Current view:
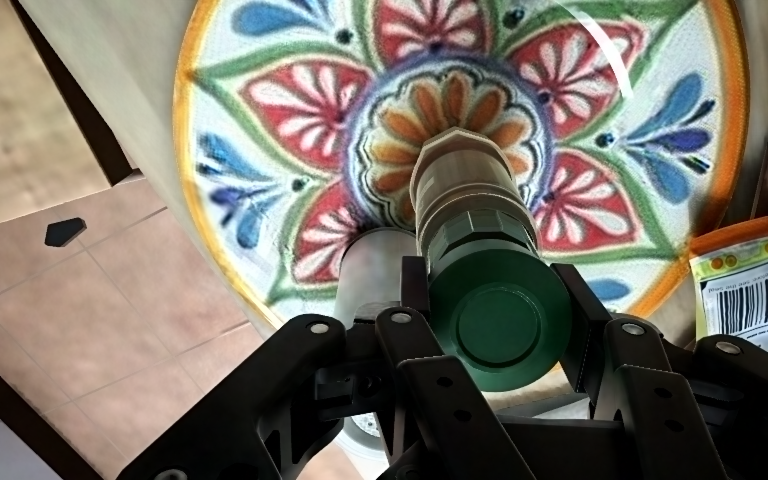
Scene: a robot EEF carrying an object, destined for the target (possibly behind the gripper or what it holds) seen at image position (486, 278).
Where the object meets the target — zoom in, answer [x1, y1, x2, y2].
[350, 160, 580, 390]
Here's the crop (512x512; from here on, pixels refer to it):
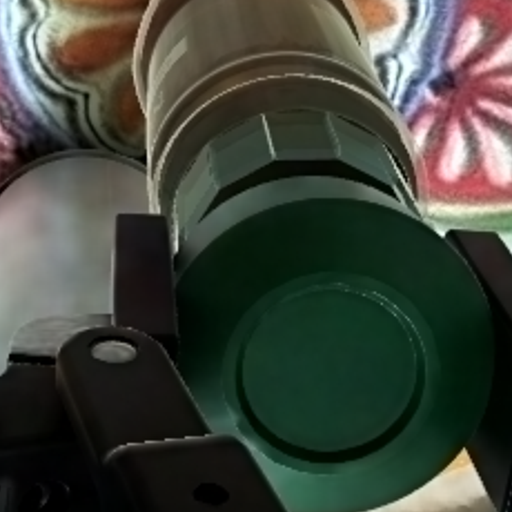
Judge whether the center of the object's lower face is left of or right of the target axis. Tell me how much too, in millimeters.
1.4 mm left
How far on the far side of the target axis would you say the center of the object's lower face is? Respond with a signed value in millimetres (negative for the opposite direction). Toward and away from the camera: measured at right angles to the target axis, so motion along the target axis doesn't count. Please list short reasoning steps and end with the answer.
Leading end at x=307, y=322, target at x=302, y=264
Gap along the axis ≈ 7.1 mm
Pushed straight on, it lands at x=300, y=294
Its miss has a component of 28.8 px farther from the camera
Scale that way ≈ 6.3 px/mm
Offset = 28.8 / 6.3 = 4.6 mm
Final answer: 4.6
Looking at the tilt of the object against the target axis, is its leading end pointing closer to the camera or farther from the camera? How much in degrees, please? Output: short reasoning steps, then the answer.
Leading end at x=307, y=322
10 mm back along its center line: x=319, y=349
If it were straight, that would be at x=318, y=365
The difference has a component of 14.2 px closer to the camera
At about 6.7 px/mm, that's 14.2 / 6.7 = 2.1 mm
Its back end leans asin(2.1 / 10) = 12° that way, so its leading end points farther from the camera
Final answer: 12 degrees farther
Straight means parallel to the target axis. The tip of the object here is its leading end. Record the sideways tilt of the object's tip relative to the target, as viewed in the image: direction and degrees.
Left, 4°
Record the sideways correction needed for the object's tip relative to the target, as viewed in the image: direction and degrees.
Right, 4°
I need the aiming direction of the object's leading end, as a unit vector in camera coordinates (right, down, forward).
[0.04, -0.22, 0.97]
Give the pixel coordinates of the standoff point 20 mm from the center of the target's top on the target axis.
x=324, y=345
